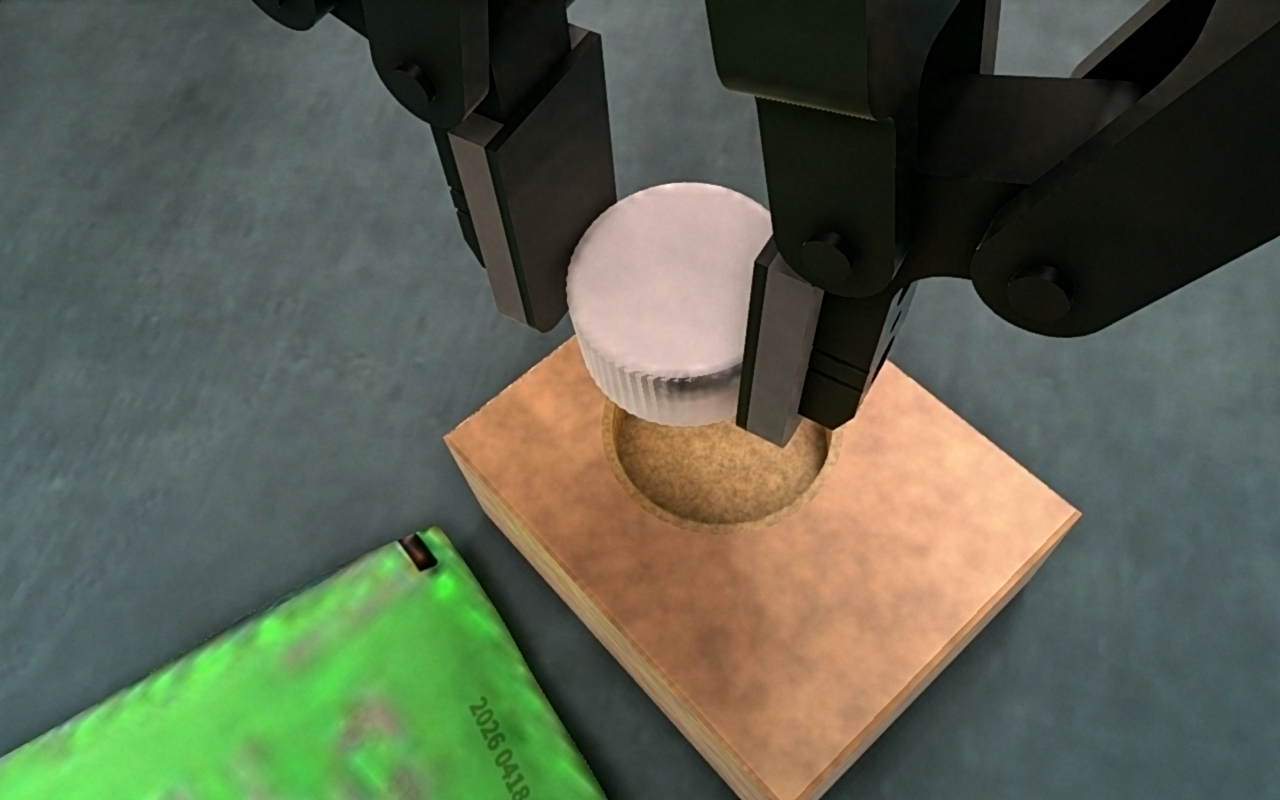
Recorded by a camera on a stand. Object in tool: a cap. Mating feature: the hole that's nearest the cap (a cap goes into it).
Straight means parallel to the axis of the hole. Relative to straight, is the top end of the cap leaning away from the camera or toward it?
It leans 3 degrees toward the camera.
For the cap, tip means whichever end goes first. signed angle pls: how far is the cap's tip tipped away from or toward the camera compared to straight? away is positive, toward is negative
+3°
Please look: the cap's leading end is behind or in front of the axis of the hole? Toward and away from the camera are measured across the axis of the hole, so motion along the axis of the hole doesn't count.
Behind
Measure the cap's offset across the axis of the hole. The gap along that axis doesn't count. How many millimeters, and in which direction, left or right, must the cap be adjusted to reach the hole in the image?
4.6 mm, right
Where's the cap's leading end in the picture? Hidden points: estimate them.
(687, 332)
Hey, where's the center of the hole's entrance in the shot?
(721, 421)
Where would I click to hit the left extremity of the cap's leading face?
(581, 338)
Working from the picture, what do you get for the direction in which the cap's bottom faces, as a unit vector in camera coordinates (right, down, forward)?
[0.09, 0.43, 0.90]
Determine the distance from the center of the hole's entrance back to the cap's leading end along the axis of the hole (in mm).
26.7
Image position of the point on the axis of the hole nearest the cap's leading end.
(719, 337)
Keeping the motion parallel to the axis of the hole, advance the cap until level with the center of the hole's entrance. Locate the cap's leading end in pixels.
(693, 417)
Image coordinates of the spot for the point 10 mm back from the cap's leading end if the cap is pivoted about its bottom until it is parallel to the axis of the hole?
(685, 293)
